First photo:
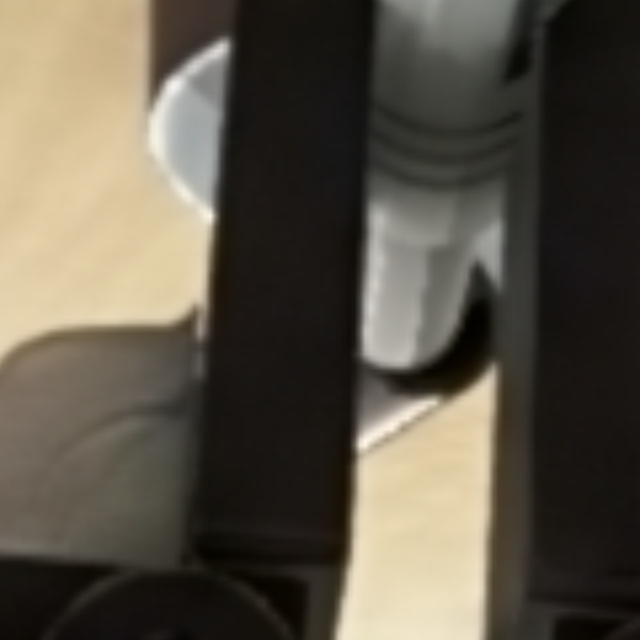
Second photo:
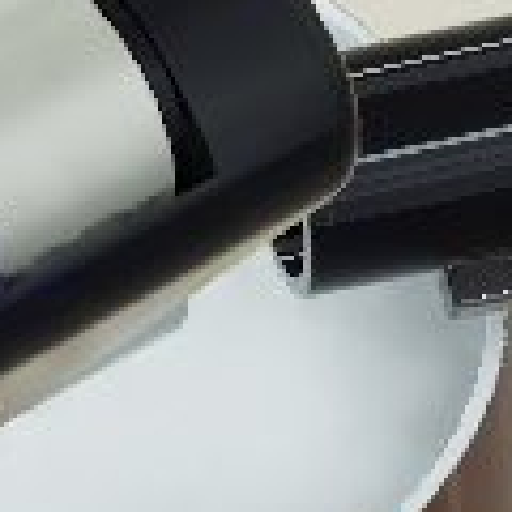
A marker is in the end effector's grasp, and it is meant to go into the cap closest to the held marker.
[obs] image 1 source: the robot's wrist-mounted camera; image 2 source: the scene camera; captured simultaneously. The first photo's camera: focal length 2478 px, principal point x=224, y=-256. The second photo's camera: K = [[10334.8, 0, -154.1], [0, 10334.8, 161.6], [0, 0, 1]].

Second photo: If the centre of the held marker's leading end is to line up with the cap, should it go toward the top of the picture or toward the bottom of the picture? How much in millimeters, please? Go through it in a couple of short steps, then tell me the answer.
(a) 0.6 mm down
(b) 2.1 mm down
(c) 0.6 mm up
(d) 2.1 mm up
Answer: Leading end at x=139, y=256, cap at x=276, y=185
Gap along the axis ≈ 9.7 mm
Pushed straight in, it lands at x=312, y=218
Its miss has a component of 39.9 px toward the bottom of the picture
Scale that way ≈ 18.58 px/mm
Offset = 39.9 / 18.58 = 2.1 mm
=> d
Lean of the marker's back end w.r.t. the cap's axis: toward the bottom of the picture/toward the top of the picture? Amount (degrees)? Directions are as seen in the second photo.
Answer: Down, 15°
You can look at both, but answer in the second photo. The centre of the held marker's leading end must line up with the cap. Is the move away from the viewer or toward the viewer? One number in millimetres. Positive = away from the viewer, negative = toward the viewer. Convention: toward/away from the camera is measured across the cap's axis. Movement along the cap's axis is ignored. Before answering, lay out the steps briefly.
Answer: The second photo: leading end at x=139, y=256, cap at x=276, y=185
The first photo: leading end at x=394, y=306, cap at x=427, y=310
Let g be the gap along the axis, d the offset away from the second photo's camera, and s the offset downward in the second photo
s ≈ 2.1 mm
In the second photo it looks 7.9 mm out along the axis: 0.98 g + 0.21 d = 7.9
In the first photo it looks -1.8 mm out along the axis: 0.48 g + 0.88 d - 0.07 s = -1.8
Solving: g = 9.6 mm, d = -7.1 mm
=> +7.1
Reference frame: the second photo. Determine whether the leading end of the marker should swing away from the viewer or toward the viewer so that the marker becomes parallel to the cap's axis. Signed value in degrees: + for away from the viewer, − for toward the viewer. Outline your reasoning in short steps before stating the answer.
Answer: If it were straight, the marker would be seen about 79° from end-on
It's seen about 68° from end-on
Its back end leans 79 - 68 = 11° toward the viewer, so its leading end points away from the viewer
=> -11
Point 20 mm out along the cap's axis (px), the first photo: x=540, y=229
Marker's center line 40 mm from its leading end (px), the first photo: x=443, y=55
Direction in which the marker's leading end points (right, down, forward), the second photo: [0.83, -0.43, 0.35]
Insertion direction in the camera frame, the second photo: [0.96, -0.21, 0.17]
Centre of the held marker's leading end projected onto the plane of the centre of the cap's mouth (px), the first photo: x=345, y=343
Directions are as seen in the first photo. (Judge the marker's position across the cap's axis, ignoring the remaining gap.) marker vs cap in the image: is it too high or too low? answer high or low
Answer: low
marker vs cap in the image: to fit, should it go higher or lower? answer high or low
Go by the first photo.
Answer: high
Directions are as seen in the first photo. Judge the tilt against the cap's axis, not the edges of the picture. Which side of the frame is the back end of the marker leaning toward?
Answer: Left
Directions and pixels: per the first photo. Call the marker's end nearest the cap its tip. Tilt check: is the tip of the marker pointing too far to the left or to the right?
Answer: right
